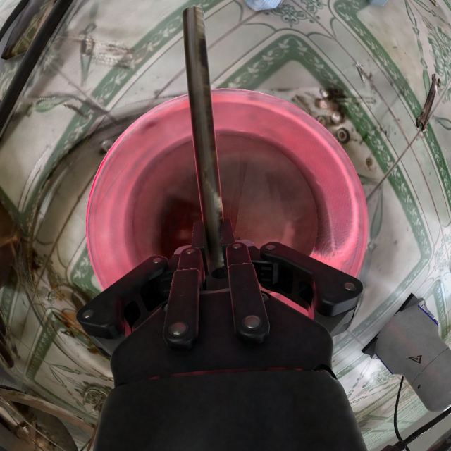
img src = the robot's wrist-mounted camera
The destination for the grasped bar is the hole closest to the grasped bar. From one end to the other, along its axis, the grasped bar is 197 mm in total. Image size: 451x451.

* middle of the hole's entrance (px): (221, 273)
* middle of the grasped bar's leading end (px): (218, 265)
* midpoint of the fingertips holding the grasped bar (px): (213, 234)
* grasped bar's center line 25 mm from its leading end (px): (215, 237)
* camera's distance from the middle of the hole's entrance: 17.7 cm
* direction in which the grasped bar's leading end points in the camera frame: [0.09, 0.93, 0.37]
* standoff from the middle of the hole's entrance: 6.2 mm
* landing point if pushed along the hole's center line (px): (219, 272)
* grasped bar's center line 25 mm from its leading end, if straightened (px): (215, 236)

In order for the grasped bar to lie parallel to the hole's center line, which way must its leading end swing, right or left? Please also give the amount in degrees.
2 degrees left

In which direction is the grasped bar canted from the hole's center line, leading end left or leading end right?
right

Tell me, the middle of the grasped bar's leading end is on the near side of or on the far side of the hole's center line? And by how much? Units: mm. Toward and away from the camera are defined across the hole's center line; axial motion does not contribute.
1.6 mm to the far side

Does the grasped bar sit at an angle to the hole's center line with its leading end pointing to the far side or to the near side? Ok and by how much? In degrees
4 degrees to the far side

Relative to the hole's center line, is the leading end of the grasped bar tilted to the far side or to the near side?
far side
